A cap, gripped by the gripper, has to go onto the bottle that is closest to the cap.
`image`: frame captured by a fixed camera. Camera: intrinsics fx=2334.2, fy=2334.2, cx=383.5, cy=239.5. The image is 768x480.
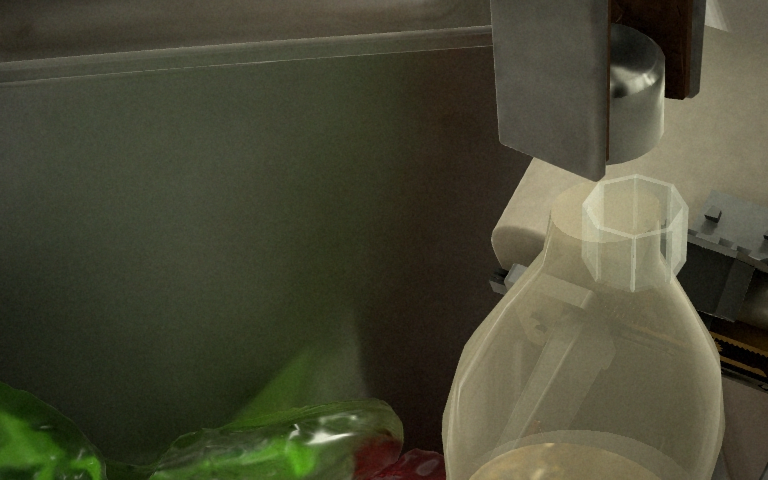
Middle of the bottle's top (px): (635, 205)
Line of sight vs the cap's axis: 54 deg
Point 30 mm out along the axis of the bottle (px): (638, 100)
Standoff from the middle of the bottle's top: 22.2 mm
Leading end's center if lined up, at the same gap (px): (637, 128)
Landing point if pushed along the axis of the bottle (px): (597, 203)

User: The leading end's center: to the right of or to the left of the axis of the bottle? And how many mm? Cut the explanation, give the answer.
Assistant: Left, 9.0 mm

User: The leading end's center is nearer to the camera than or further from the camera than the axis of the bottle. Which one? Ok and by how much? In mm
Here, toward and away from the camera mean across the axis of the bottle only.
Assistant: Further, 0.4 mm

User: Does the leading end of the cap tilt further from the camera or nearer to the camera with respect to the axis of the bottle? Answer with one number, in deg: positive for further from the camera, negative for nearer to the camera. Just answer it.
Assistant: 0
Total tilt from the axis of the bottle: 1 deg
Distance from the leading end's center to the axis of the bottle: 9.0 mm
